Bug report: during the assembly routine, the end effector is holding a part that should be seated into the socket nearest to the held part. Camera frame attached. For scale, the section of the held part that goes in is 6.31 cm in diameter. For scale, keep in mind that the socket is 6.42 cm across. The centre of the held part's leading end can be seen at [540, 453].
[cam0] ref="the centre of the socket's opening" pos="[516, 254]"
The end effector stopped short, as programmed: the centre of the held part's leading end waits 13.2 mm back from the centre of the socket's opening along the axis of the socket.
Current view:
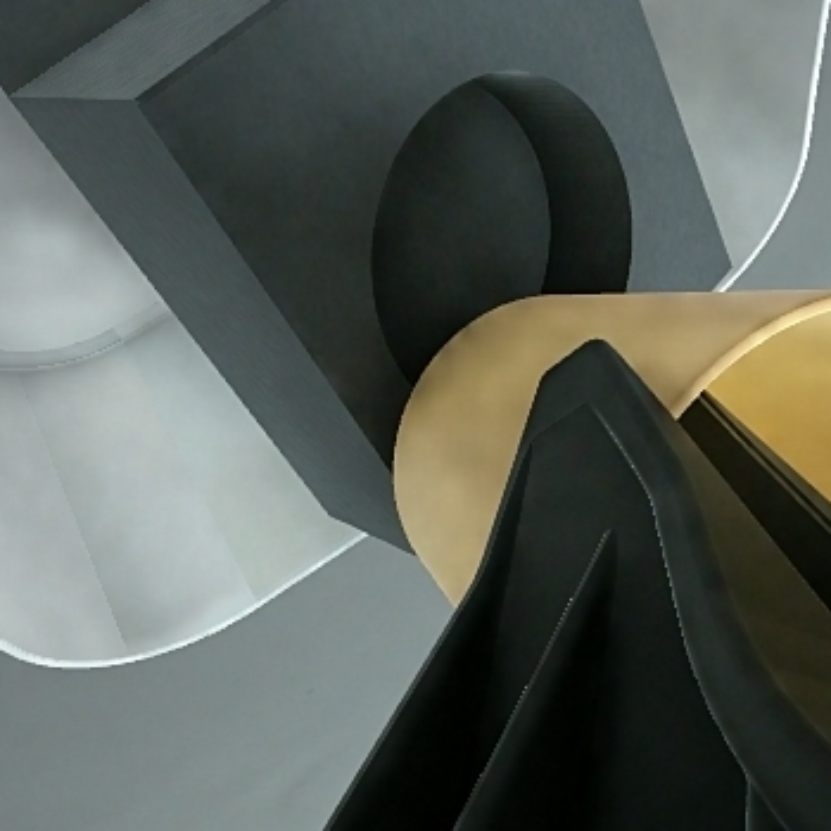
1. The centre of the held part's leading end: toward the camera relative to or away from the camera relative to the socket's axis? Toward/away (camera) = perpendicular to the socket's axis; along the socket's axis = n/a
Away
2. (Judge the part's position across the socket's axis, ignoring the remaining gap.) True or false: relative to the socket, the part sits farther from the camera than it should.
True
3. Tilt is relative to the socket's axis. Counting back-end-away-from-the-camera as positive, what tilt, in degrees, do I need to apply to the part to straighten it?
15 degrees
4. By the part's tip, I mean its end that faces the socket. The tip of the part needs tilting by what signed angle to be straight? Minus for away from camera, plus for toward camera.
+15°
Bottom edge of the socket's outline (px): [476, 424]
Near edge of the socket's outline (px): [377, 208]
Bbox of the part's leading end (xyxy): [390, 294, 669, 603]
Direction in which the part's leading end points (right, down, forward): [-0.51, -0.22, 0.83]
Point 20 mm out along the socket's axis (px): [595, 266]
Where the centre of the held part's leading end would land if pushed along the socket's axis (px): [491, 437]
